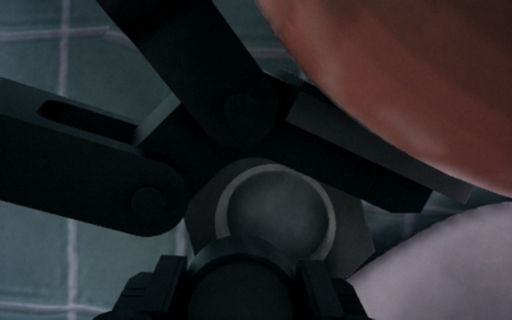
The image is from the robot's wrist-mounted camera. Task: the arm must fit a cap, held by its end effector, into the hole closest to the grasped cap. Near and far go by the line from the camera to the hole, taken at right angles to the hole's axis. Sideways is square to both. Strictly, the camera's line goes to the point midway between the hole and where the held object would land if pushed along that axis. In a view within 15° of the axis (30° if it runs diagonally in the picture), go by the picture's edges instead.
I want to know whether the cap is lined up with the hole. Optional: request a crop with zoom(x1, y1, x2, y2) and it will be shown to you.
zoom(140, 50, 410, 320)
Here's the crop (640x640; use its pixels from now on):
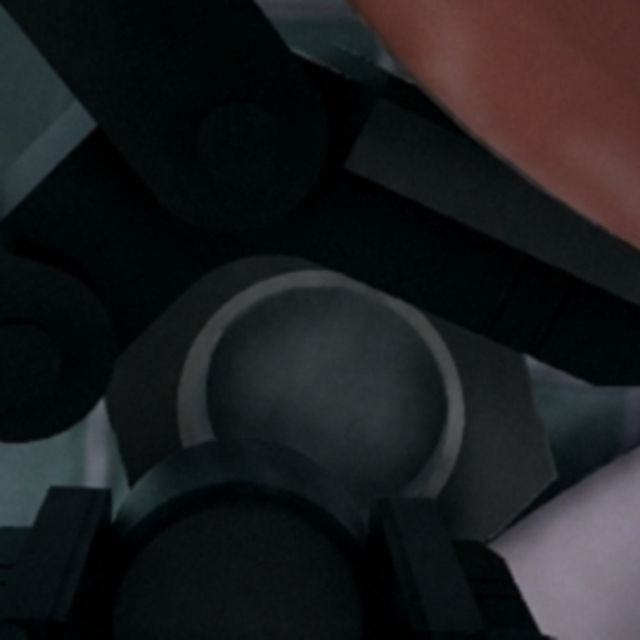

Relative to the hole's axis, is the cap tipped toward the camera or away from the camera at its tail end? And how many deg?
Away, 1°

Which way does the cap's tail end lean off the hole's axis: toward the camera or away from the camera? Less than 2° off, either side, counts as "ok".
ok

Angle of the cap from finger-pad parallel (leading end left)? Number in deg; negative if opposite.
1

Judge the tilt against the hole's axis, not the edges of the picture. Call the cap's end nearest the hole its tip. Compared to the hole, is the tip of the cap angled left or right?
Left.

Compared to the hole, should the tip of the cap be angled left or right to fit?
Right.

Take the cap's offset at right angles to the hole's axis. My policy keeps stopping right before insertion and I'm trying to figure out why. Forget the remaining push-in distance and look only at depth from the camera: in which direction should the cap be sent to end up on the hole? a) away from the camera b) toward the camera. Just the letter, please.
b

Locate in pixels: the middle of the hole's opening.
(318, 412)

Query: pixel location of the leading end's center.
(238, 562)

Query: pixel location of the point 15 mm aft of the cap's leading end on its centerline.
(238, 619)

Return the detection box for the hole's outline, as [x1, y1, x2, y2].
[192, 285, 448, 537]

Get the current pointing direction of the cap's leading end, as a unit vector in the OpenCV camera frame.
[-0.03, -0.18, 0.98]

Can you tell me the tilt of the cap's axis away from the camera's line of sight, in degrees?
23°

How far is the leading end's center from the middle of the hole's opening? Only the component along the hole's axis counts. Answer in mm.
Hard to tell when looking along the axis: roughly 0 to 14 mm. A look from the side would settle it.

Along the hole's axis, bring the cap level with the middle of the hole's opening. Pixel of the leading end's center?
(250, 535)
